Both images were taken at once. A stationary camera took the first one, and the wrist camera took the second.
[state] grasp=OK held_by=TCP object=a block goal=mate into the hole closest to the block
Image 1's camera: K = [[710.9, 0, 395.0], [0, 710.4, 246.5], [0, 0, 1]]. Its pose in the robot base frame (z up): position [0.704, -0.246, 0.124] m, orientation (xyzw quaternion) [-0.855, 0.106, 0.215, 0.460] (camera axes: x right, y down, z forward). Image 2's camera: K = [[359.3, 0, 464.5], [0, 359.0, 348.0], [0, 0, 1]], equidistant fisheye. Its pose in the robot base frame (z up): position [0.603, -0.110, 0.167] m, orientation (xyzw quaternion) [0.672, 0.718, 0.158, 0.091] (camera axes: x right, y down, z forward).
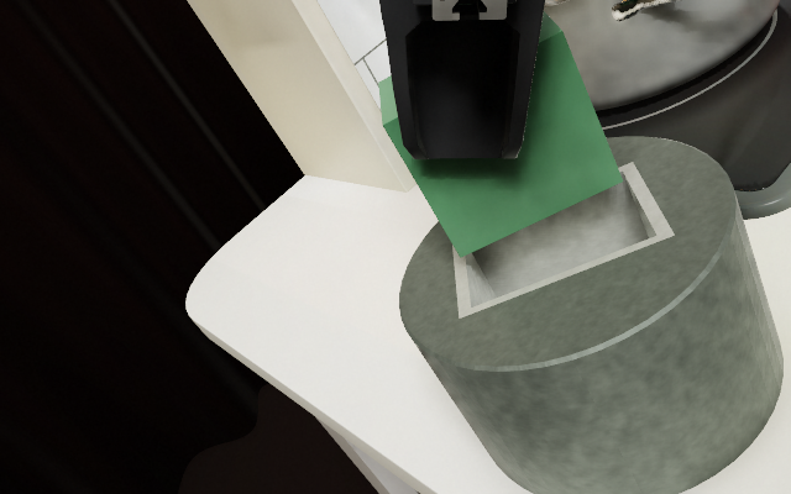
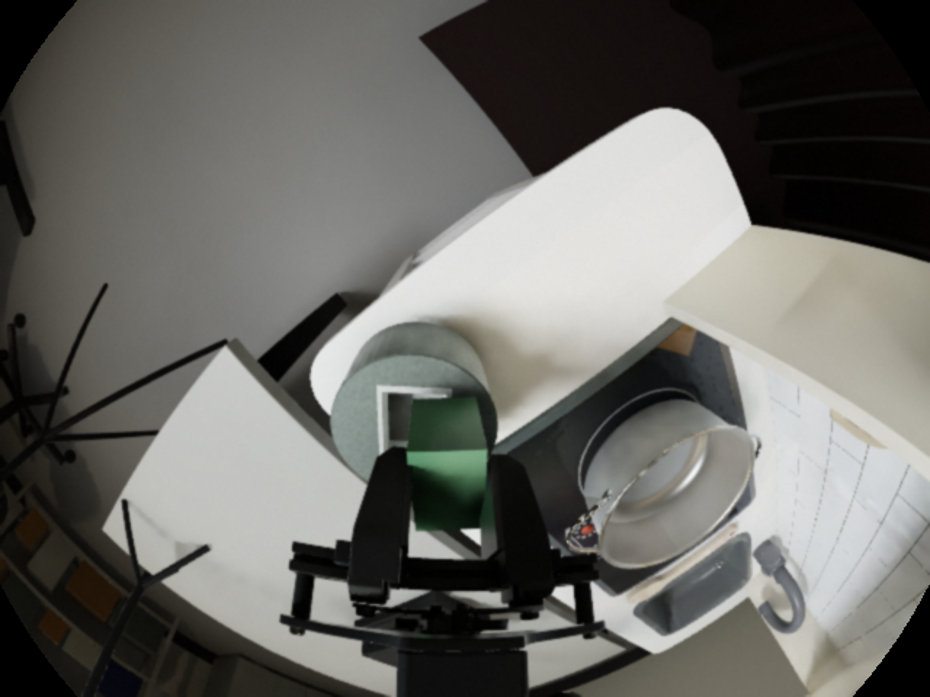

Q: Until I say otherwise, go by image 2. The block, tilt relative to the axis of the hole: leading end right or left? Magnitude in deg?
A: 0°

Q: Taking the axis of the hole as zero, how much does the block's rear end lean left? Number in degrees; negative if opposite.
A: 0

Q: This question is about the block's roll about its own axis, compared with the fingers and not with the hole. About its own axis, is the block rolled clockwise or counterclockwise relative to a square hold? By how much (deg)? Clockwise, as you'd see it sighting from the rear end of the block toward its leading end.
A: 7° counterclockwise

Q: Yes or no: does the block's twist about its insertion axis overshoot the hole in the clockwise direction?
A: No

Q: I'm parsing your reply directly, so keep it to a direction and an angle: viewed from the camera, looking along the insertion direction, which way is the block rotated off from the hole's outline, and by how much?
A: counterclockwise 4°

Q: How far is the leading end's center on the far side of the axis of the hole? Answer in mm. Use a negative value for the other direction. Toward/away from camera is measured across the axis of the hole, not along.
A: -1

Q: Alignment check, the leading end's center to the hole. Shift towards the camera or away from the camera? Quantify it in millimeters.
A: 1 mm away
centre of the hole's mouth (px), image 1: (549, 236)
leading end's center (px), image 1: (527, 193)
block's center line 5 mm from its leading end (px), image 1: (519, 176)
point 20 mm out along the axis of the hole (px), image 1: (514, 164)
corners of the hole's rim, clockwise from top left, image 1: (463, 237), (622, 170), (657, 235), (471, 307)
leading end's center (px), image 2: (445, 437)
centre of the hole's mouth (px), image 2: (413, 433)
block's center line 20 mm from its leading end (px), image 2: (446, 465)
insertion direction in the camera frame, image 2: [-0.08, -0.35, 0.93]
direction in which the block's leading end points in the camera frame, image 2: [-0.08, -0.34, 0.94]
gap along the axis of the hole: 4 mm
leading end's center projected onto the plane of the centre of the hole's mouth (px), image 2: (444, 431)
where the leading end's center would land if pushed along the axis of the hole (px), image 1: (534, 207)

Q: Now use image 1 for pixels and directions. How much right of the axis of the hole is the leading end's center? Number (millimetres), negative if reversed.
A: 0
